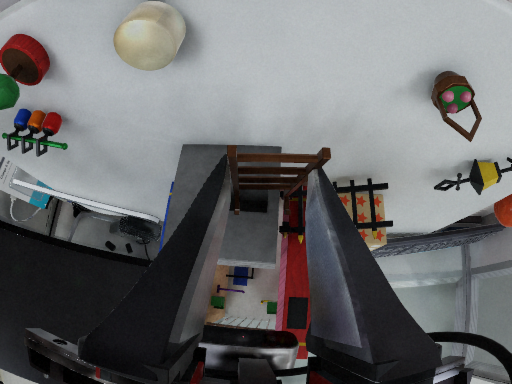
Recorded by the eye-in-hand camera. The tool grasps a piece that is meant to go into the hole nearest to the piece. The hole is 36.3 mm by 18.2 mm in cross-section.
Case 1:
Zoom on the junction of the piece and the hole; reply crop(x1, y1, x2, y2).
crop(170, 50, 370, 250)
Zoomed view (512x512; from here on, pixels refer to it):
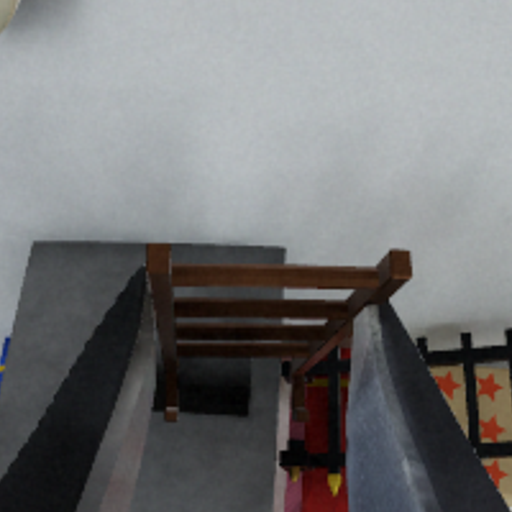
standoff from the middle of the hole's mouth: 11.9 mm
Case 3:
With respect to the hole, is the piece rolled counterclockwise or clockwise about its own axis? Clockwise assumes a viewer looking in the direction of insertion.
counterclockwise
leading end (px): (234, 390)
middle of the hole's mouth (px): (183, 380)
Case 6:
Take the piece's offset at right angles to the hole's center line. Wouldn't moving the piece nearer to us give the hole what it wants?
No
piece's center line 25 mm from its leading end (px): (243, 374)
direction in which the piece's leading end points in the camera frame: [-0.05, 0.17, 0.98]
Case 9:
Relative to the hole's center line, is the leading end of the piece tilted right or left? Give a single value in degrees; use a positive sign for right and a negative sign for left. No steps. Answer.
-4
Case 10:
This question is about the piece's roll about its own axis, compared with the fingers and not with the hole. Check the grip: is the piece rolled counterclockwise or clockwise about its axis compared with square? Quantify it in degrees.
5° counterclockwise
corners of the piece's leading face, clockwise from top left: (166, 360), (301, 361), (303, 421), (165, 421)
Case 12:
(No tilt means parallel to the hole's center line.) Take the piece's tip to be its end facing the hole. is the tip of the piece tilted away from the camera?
yes
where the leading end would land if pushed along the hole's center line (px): (236, 405)
